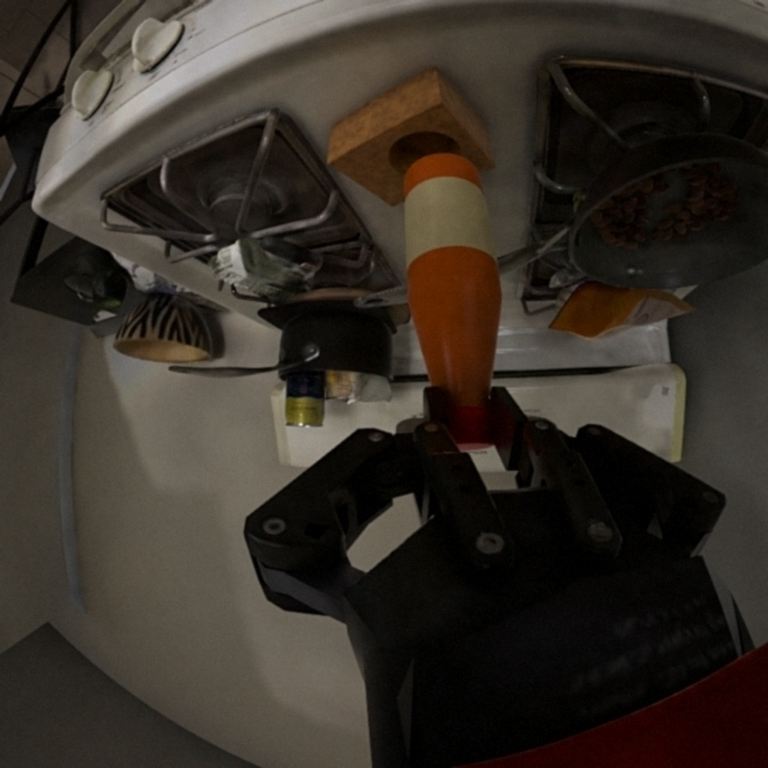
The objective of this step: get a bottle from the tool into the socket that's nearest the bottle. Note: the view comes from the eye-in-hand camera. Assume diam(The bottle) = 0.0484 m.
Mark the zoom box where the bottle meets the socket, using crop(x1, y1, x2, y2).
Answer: crop(230, 80, 670, 520)
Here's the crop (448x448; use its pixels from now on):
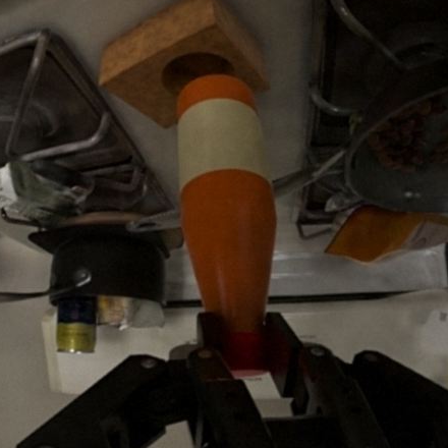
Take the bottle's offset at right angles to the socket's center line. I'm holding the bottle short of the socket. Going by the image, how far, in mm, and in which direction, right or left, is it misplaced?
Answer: 9.2 mm, right
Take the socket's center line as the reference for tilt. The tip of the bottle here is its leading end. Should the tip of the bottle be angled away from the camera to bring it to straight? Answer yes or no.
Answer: no
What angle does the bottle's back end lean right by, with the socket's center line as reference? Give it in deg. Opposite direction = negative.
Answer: 1
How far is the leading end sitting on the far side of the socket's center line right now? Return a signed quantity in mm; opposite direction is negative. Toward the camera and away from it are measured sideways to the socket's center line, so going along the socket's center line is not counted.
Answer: -0.8
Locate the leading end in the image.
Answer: [215, 100]
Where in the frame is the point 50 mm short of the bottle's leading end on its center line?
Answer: [222, 160]
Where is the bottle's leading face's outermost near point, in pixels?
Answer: [213, 73]
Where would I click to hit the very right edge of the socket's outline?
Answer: [237, 77]
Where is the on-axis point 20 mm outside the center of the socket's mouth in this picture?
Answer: [200, 101]
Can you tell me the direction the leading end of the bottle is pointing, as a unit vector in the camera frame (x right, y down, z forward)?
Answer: [0.01, -0.95, 0.30]
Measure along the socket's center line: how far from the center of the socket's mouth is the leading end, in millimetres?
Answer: 21.2 mm
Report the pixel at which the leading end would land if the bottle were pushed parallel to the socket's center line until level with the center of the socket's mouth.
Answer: [213, 77]
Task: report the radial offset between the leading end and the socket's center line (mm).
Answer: 9.2 mm
